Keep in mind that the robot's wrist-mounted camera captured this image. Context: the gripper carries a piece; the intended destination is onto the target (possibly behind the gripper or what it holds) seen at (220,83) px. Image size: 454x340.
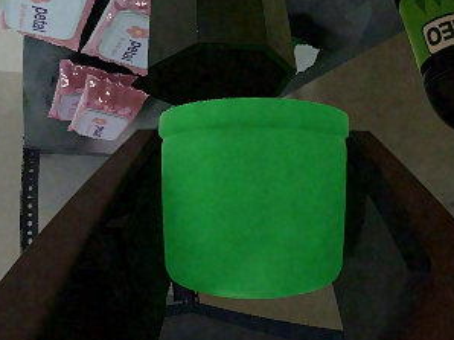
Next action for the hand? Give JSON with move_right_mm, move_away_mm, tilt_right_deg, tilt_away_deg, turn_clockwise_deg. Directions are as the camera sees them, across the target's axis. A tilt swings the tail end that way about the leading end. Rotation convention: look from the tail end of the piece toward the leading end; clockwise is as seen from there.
{"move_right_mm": -4.8, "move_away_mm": -2.3, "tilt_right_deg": 5, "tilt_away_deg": -10, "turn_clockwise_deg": 0}
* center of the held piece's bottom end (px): (253, 119)
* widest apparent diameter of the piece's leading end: 189 px
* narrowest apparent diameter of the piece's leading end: 35 px
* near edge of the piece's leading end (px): (255, 96)
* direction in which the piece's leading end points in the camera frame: [0.00, -1.00, 0.03]
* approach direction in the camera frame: [-0.10, -0.97, 0.21]
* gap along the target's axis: 6 mm
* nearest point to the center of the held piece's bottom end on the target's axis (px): (223, 116)
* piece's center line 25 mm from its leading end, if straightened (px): (270, 276)
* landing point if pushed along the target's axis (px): (250, 86)
